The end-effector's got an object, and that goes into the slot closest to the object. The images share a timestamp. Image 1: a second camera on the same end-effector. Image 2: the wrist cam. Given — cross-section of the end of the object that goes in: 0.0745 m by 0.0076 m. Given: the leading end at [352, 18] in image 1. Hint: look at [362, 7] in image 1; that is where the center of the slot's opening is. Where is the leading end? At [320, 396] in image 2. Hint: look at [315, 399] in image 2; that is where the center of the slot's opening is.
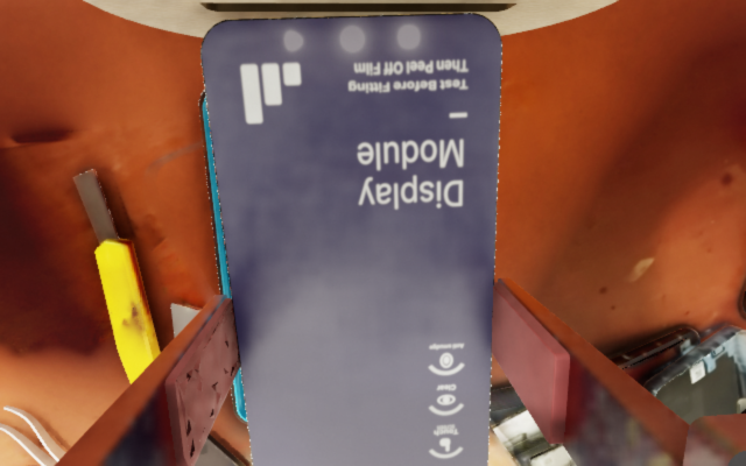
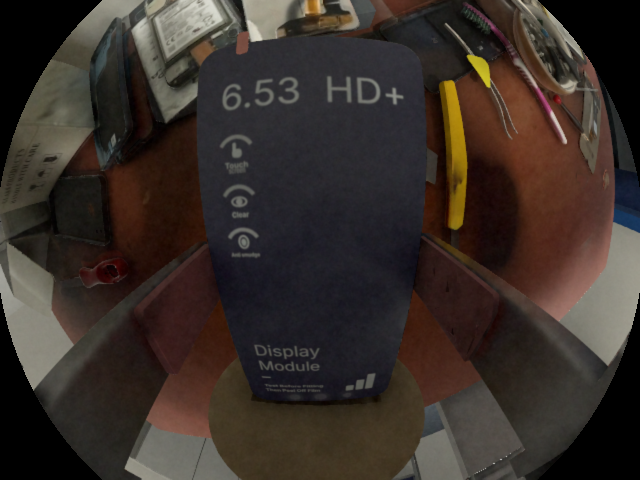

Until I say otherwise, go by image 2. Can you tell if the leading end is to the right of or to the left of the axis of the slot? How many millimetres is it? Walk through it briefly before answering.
Leading end at [320, 396], slot at [315, 399]
Gap along the axis ≈ 2.2 mm
Pushed straight in, it lands at [320, 398]
Its miss has a component of 4.2 px right
Scale that way ≈ 1.75 px/mm
Offset = 4.2 / 1.75 = 2.4 mm
So: 2.4 mm right
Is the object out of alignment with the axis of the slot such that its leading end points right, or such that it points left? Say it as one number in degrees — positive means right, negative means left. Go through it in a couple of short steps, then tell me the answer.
Leading end at [320, 396]
50 mm back along its center line: [317, 336]
If it were straight, that would be at [319, 336]
The difference has a component of 1.8 px left
At about 2.35 px/mm, that's 1.8 / 2.35 = 0.8 mm
Its rear end leans asin(0.8 / 50) = 1° that way, so its leading end points right
So: 1
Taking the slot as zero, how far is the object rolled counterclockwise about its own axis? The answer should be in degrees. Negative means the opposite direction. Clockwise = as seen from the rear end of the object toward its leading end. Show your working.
Across its leading end, its midline runs from [262, 395] to [377, 391]
Matched to the slot, that would run from [262, 393] to [378, 392]
So it's rolled about 2° counterclockwise
So: 2
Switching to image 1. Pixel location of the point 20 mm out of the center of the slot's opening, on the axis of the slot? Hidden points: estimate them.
[364, 93]
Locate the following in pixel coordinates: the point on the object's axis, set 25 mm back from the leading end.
[357, 122]
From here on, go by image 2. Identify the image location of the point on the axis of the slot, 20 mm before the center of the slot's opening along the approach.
[315, 380]
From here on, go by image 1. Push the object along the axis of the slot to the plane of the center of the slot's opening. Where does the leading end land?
[352, 8]
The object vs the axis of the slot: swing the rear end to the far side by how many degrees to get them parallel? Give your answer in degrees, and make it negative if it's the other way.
0
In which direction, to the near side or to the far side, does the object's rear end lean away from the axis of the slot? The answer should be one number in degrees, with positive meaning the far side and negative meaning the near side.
0
